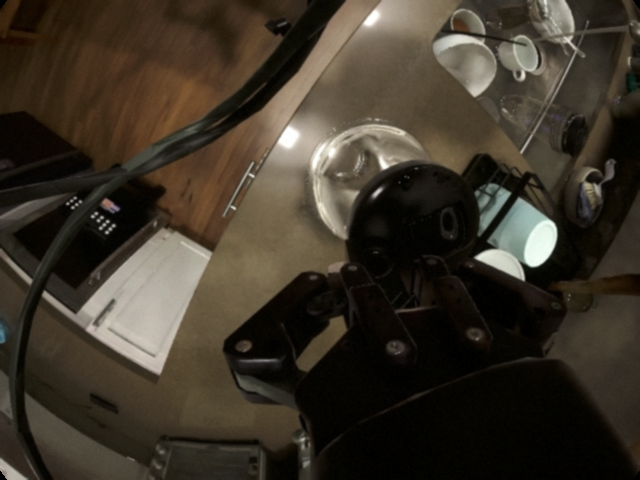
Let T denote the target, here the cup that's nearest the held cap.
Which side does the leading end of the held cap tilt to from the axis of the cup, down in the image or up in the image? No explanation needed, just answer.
up
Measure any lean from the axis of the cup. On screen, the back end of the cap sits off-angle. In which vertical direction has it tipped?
Down
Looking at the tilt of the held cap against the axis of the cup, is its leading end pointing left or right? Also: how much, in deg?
right, 0.1°
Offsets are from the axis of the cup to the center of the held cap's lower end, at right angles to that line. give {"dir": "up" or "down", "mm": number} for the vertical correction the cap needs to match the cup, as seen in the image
{"dir": "up", "mm": 21.8}
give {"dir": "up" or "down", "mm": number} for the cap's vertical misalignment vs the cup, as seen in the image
{"dir": "down", "mm": 21.8}
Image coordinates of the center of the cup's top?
(382, 193)
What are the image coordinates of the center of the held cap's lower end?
(413, 227)
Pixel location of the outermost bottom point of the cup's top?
(377, 251)
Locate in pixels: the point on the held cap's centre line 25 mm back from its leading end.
(427, 245)
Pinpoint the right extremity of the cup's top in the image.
(439, 194)
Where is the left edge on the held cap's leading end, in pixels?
(345, 228)
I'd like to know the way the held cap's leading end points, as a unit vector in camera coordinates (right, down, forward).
[-0.05, -0.48, 0.88]
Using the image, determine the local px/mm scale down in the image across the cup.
1.4
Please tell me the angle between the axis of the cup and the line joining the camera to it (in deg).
21.7°
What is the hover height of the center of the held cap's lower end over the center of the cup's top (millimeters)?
9.9 mm
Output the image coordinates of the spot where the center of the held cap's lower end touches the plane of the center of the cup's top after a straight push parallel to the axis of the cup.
(408, 222)
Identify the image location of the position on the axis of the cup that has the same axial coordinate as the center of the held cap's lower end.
(386, 197)
